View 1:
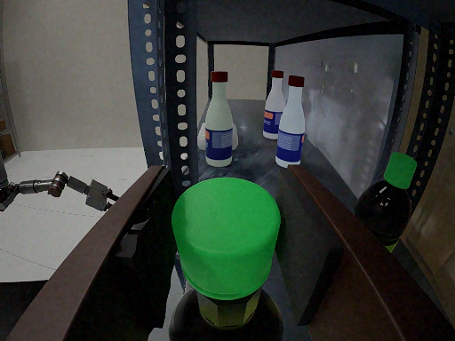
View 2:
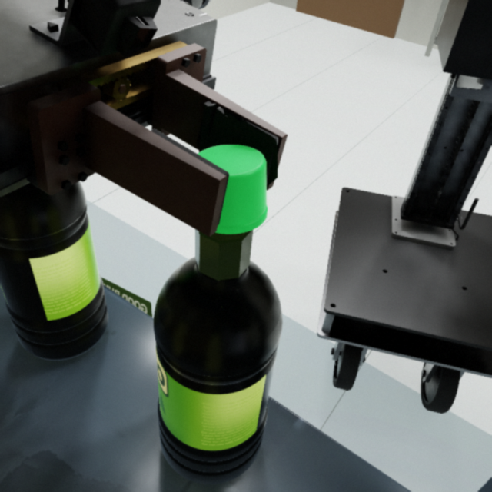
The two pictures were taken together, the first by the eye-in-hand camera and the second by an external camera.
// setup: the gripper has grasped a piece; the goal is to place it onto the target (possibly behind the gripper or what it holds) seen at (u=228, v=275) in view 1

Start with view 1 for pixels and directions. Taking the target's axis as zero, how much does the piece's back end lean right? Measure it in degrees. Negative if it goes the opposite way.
-1
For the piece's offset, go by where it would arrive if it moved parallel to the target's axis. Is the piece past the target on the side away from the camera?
Yes
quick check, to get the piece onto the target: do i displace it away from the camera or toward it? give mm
toward the camera, 2.3 mm
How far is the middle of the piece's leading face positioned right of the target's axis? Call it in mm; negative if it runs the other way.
-0.9
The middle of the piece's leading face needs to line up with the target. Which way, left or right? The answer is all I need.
right
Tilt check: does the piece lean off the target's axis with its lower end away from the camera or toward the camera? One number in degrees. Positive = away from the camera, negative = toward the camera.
+7
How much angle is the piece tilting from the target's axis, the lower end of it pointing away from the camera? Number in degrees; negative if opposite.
+7
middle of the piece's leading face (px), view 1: [226, 259]
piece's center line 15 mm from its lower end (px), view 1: [226, 233]
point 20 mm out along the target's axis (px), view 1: [229, 238]
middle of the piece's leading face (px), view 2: [230, 213]
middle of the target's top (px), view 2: [224, 224]
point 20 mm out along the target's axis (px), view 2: [227, 185]
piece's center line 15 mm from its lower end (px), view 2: [230, 181]
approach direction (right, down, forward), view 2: [-0.08, 0.75, 0.66]
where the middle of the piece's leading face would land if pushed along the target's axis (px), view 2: [230, 226]
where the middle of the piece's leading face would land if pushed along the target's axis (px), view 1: [226, 270]
